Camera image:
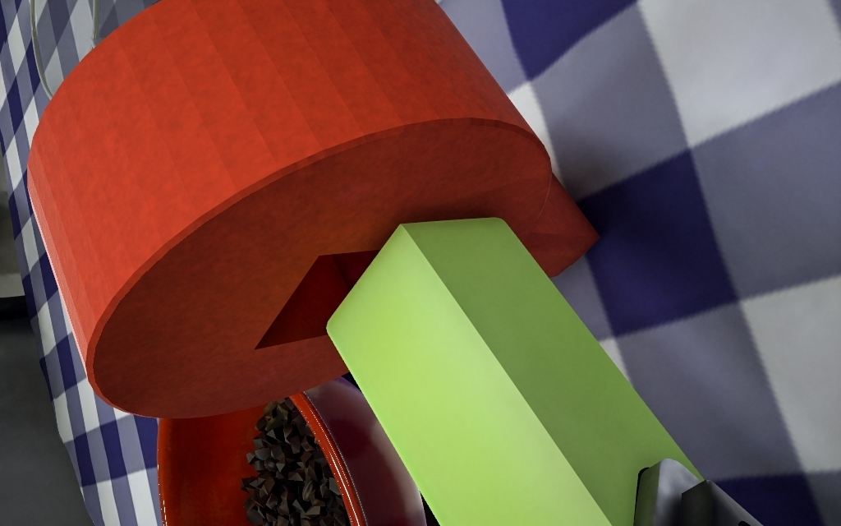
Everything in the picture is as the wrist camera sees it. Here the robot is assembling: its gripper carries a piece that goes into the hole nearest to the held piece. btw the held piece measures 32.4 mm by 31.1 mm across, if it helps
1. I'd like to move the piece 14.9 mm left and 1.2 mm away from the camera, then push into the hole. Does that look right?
Not yet. Swing the piece's back end 4° left, pivoting on its leading end. Turn it 3° counterclockwise, as seen from its back end. Then make that move, and slide it straight in.
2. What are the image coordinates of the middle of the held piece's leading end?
(410,264)
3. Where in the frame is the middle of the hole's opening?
(347,296)
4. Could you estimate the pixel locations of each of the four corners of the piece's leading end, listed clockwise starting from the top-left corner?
(397,218), (494,212), (419,299), (322,319)
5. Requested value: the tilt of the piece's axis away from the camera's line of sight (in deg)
68
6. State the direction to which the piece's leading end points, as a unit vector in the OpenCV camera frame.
[-0.52, -0.76, 0.38]
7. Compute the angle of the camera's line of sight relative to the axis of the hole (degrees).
67
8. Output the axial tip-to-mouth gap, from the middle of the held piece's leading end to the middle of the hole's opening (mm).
1.1
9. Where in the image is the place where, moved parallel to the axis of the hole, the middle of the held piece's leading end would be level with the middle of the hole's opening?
(407,260)
